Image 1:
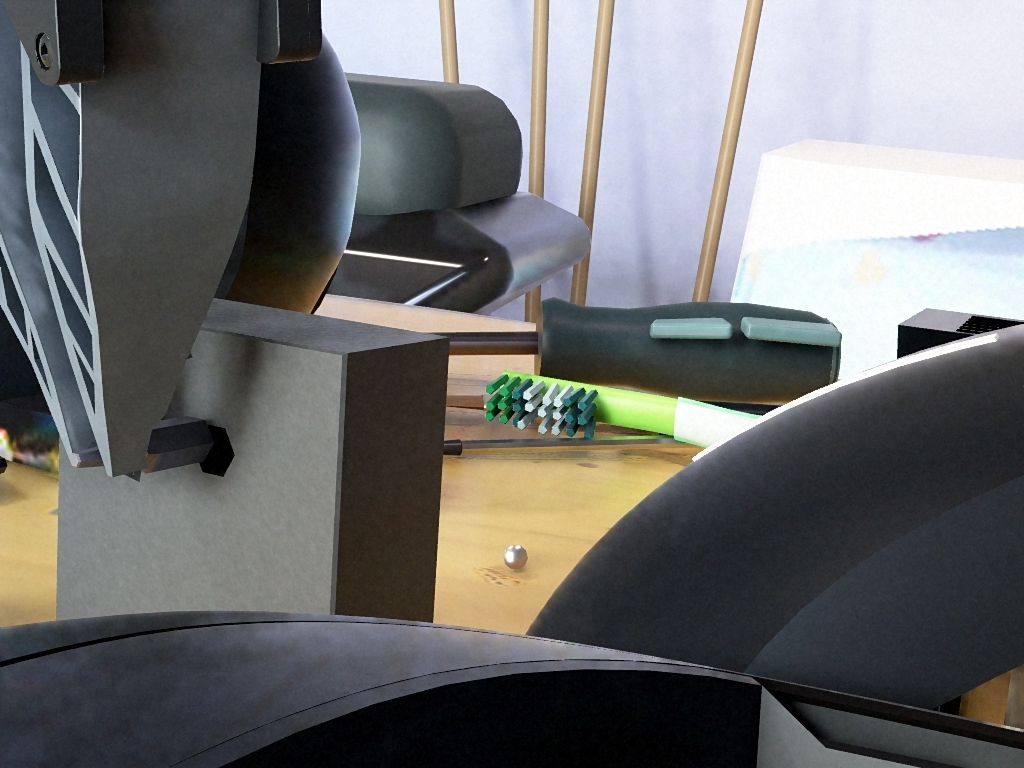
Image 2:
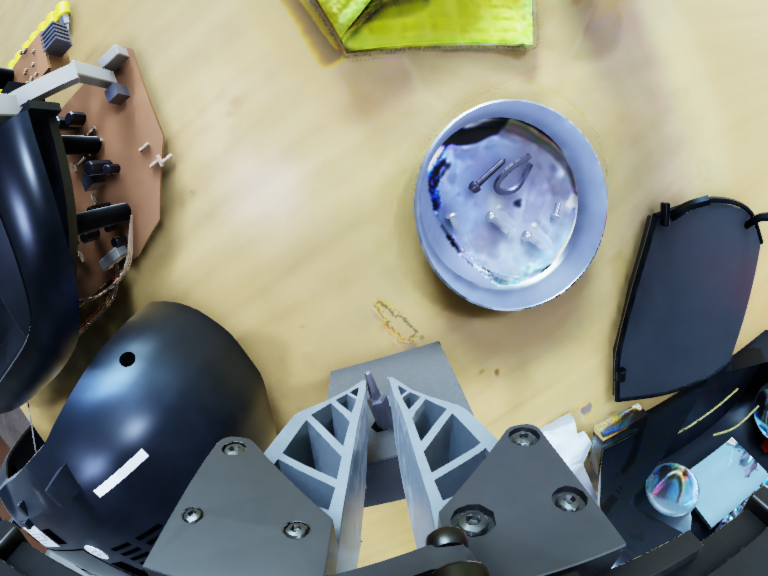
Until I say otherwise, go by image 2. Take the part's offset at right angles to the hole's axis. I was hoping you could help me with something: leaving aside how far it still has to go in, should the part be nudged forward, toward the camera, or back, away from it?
back
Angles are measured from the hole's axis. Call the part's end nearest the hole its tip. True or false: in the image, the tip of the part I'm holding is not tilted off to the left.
True
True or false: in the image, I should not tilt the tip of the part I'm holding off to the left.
False
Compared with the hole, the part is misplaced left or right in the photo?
Right
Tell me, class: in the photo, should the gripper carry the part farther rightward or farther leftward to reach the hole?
It should carry it farther leftward.
